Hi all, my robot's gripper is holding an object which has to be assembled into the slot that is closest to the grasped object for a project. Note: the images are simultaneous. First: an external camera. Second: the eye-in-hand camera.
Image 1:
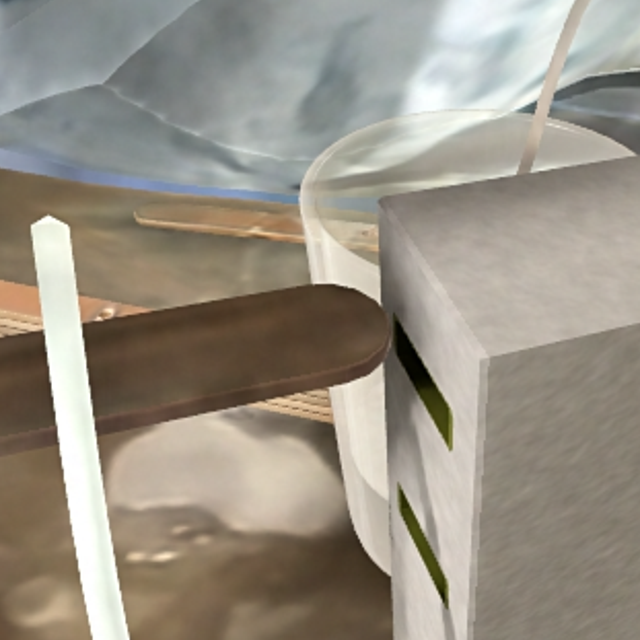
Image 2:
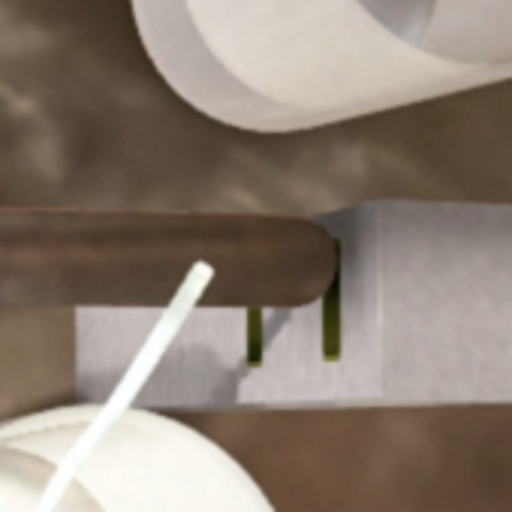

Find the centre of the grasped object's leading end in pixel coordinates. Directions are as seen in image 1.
[387, 321]
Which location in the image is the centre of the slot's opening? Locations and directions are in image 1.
[421, 379]
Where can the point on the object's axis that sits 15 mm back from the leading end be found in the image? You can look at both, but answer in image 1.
[209, 354]
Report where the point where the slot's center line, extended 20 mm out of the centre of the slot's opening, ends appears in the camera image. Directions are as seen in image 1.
[181, 435]
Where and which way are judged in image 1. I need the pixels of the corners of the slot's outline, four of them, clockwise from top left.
[395, 316], [449, 409], [448, 447], [396, 353]
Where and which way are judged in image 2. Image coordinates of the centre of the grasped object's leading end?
[334, 262]
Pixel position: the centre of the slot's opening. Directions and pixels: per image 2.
[331, 300]
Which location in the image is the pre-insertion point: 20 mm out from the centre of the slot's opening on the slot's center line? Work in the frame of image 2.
[177, 296]
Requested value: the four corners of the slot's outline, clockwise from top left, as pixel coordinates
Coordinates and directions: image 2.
[322, 247], [339, 243], [340, 354], [323, 355]
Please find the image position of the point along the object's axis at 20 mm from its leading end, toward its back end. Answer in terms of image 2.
[180, 258]
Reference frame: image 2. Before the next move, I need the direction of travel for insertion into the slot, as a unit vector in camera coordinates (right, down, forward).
[0.94, 0.01, 0.33]
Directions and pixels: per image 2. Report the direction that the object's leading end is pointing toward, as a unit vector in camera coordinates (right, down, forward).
[0.93, 0.00, 0.36]
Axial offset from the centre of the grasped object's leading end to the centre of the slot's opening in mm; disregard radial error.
1.4 mm
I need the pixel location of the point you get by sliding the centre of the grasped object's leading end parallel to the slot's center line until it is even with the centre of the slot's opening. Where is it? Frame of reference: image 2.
[345, 262]
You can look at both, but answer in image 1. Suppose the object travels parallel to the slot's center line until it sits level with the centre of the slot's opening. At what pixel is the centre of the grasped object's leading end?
[403, 317]
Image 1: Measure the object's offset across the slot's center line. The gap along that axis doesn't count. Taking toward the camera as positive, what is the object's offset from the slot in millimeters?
-1.0 mm
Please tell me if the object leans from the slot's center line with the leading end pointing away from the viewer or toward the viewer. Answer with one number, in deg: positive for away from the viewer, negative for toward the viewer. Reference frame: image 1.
2
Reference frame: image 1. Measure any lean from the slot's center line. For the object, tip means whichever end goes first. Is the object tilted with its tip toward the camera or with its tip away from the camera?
It's tilted 2° with its tip away from the camera.
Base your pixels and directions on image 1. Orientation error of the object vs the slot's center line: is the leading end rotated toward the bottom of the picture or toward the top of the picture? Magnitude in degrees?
1° down
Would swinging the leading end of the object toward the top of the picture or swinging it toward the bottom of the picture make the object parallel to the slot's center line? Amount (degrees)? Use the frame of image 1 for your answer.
1° up
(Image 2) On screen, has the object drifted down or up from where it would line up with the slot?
Up
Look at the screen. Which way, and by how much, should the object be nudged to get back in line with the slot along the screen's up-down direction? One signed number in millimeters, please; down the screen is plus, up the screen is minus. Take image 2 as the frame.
+4.6 mm
